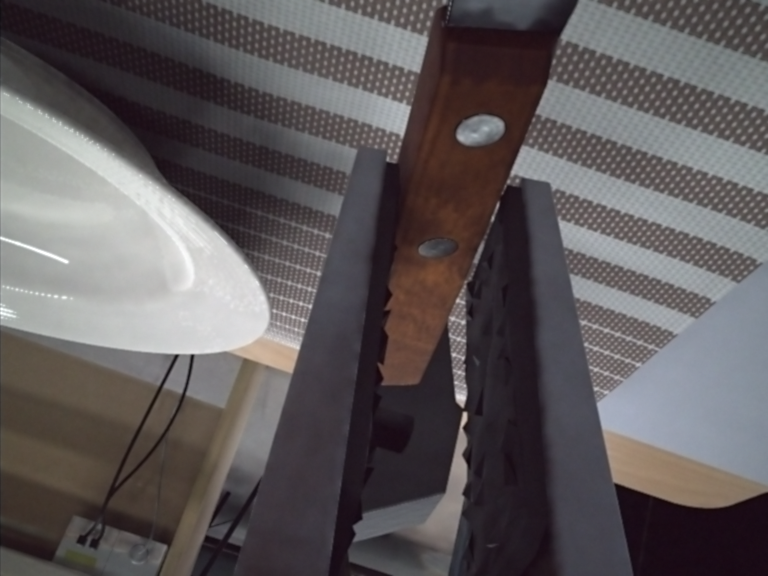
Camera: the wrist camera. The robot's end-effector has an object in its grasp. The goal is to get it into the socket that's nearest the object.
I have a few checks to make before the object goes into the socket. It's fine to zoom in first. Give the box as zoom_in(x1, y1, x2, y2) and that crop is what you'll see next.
zoom_in(220, 230, 500, 510)
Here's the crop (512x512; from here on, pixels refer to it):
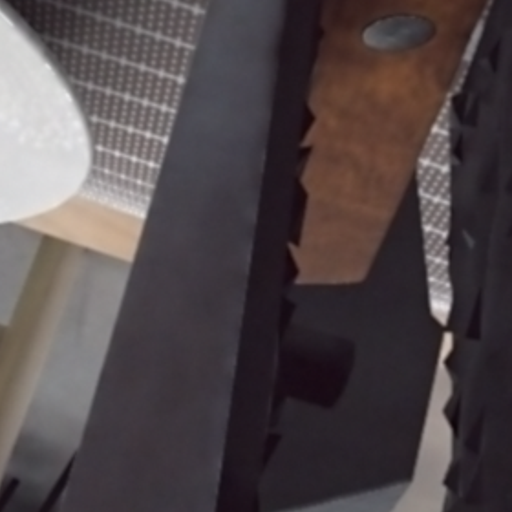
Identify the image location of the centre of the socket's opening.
[293, 360]
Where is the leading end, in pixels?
[306, 247]
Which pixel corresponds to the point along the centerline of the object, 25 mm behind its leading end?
[335, 161]
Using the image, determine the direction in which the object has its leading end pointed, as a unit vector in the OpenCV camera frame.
[-0.12, 0.44, 0.89]
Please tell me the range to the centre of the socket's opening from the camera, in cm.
19.8 cm
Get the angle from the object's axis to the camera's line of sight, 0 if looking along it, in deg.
22°
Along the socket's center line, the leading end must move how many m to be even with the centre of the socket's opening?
0.035 m
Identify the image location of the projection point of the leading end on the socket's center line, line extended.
[326, 260]
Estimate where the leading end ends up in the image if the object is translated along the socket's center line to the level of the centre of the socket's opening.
[276, 349]
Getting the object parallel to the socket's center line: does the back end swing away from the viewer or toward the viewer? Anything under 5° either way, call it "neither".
neither
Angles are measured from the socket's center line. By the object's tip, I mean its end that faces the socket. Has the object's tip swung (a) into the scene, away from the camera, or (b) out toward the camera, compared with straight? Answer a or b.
a
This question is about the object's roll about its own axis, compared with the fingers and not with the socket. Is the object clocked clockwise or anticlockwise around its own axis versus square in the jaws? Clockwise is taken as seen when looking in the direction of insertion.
anticlockwise
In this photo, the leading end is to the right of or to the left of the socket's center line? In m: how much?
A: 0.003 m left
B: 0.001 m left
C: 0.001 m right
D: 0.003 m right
A
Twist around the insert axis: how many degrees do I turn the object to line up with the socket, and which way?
17°, clockwise
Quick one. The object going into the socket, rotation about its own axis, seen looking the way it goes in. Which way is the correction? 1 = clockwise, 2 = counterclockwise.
1
